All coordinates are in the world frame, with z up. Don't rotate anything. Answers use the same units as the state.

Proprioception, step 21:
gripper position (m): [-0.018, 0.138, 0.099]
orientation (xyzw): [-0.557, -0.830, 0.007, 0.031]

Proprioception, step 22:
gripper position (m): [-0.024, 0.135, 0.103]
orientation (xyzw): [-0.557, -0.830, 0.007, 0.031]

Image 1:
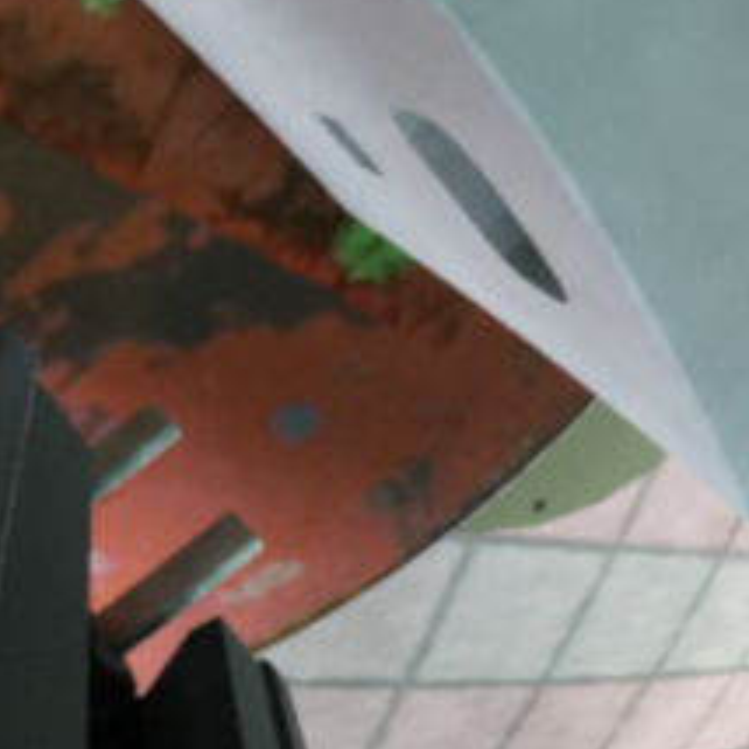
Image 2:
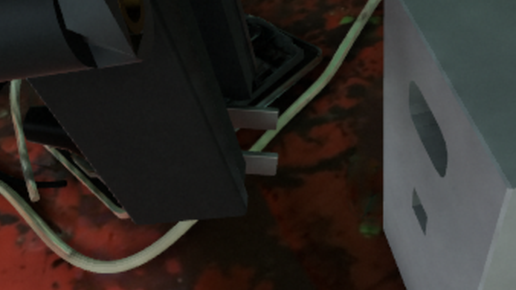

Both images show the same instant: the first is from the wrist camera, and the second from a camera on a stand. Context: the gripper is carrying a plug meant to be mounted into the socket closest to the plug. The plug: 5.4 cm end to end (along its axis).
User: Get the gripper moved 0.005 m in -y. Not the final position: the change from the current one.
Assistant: [0.000, -0.005, 0.000]
